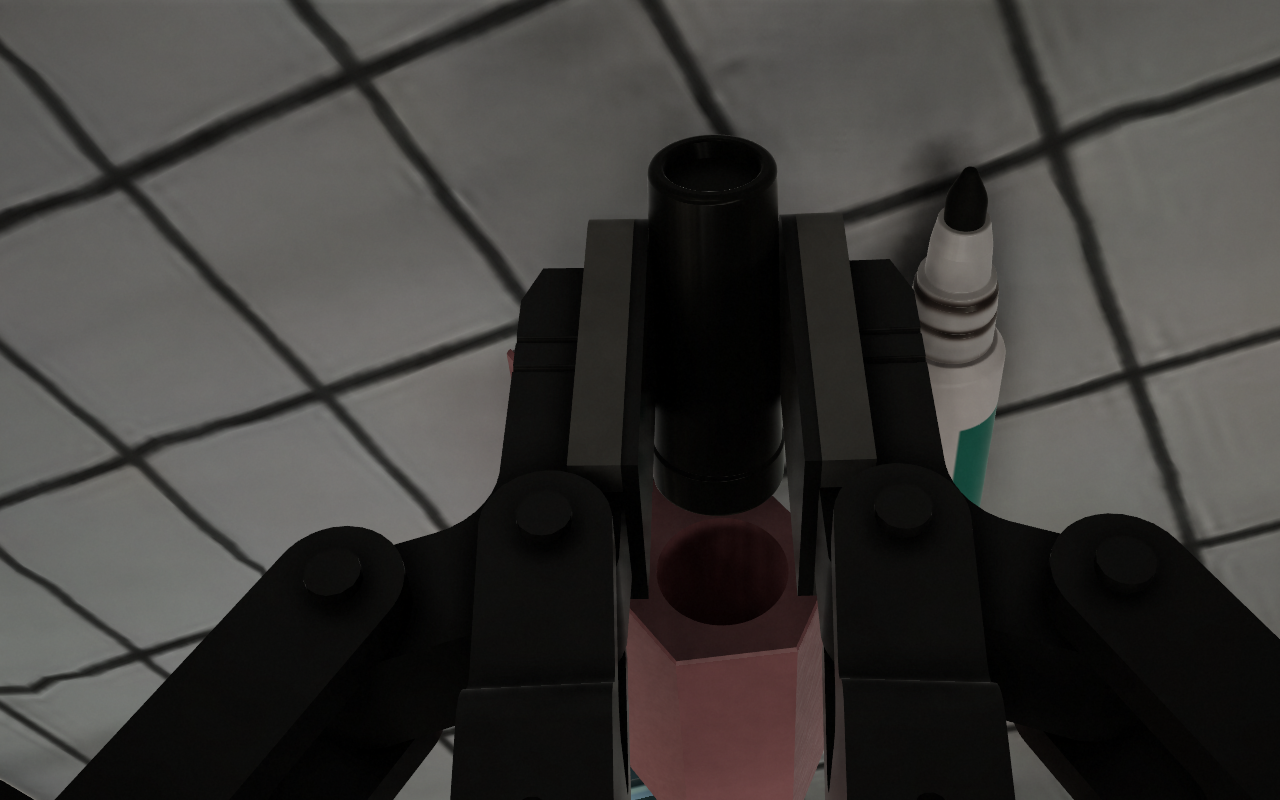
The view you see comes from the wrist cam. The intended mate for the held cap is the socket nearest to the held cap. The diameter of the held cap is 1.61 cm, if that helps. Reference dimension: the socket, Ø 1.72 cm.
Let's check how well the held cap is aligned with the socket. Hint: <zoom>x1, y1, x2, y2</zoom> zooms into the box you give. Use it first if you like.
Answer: <zoom>370, 170, 1000, 800</zoom>
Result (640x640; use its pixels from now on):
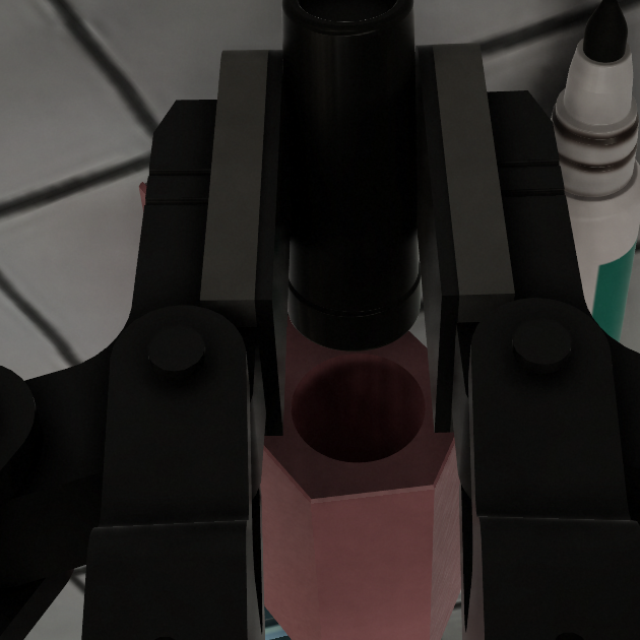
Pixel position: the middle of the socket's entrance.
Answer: [357, 406]
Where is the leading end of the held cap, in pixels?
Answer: [353, 307]
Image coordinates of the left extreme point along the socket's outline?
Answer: [290, 408]
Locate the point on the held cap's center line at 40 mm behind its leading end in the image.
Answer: [348, 24]
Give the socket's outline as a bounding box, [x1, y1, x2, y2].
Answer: [291, 353, 424, 462]
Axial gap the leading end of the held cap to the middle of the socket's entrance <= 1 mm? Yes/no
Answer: No
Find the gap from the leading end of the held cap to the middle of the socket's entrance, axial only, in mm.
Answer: 17 mm
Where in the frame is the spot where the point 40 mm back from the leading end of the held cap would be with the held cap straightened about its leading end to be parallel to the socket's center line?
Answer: [344, 55]
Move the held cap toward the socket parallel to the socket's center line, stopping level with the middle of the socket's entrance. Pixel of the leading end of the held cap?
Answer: [356, 389]
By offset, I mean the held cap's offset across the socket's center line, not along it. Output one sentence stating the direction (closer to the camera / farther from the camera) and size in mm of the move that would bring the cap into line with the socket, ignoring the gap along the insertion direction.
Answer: Move it 3 mm closer to the camera.
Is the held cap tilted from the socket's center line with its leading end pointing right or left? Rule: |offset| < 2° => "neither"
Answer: neither
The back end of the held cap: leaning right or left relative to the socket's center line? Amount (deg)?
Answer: Right, 1°
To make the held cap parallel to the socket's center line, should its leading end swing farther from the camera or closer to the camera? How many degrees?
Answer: Farther, 8°
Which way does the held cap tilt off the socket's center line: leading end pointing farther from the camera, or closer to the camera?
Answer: Closer
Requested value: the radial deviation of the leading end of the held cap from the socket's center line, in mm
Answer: 3 mm
